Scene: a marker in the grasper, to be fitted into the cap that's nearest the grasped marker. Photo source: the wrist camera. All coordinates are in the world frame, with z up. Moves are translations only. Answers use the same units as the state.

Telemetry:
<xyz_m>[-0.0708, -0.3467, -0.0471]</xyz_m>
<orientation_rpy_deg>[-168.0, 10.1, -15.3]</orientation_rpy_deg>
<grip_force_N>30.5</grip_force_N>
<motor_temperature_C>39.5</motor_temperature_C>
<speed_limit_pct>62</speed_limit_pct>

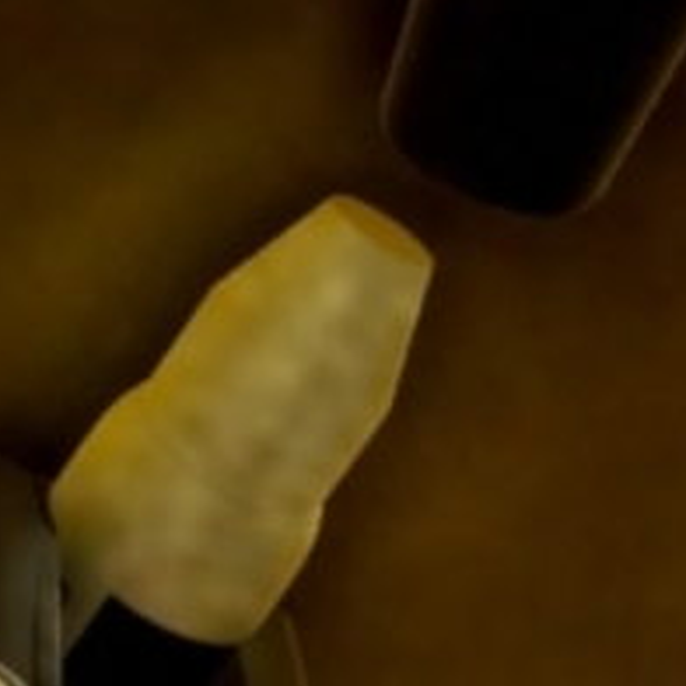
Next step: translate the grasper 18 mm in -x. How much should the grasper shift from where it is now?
[-0.0180, 0.0000, 0.0000]
